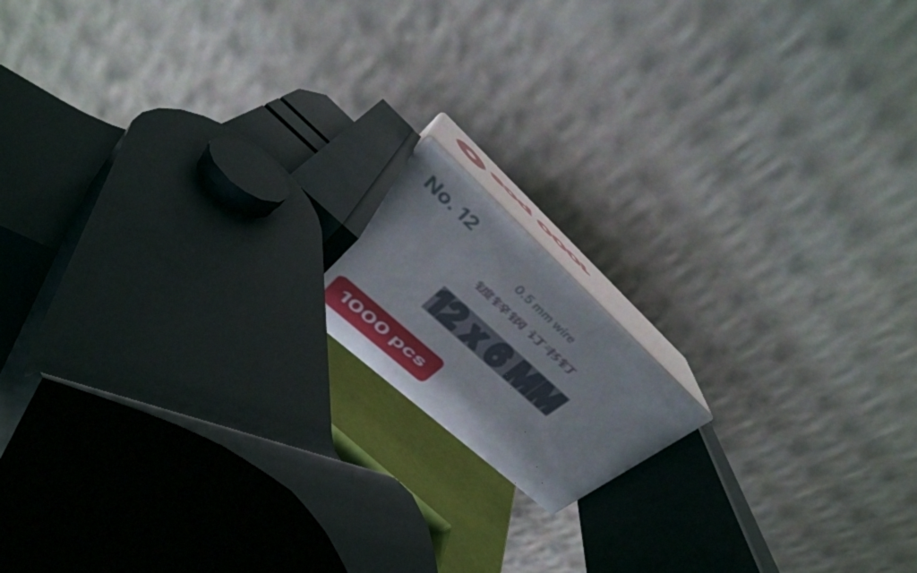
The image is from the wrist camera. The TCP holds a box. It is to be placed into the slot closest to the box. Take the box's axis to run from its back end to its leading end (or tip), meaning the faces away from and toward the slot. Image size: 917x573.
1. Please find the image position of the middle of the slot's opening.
(323, 473)

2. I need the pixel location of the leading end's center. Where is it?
(432, 383)

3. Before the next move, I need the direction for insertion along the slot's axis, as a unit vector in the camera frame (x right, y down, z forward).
[-0.68, 0.55, 0.49]

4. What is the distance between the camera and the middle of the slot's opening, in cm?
11.2 cm

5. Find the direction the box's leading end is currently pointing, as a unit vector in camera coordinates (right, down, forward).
[-0.70, 0.61, 0.38]

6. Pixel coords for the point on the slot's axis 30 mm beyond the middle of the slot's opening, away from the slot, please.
(430, 398)

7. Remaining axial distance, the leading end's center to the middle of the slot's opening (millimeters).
31 mm

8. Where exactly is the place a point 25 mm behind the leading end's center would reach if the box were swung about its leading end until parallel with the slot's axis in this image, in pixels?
(553, 298)

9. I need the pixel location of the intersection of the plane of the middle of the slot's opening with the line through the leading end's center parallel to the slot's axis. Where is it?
(321, 463)

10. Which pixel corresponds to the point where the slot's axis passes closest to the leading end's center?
(436, 394)

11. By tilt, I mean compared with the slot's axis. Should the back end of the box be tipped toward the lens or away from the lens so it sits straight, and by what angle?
Toward the lens, 6.4°

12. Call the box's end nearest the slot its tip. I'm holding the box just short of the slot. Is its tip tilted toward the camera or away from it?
Toward the camera.

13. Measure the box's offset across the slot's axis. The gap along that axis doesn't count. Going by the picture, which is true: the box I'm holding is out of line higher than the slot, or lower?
higher

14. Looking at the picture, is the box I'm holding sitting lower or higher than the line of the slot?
higher

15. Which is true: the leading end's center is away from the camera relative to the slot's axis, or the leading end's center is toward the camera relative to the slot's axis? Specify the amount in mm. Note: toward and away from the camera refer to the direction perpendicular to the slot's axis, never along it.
away, 1 mm

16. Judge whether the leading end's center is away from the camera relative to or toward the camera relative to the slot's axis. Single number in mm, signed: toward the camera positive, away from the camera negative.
-1

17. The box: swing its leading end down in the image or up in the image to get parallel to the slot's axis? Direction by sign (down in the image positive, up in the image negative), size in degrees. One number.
-2.7

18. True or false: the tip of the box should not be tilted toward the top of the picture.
False

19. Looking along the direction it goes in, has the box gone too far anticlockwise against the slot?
Yes

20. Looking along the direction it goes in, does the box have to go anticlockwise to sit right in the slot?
No
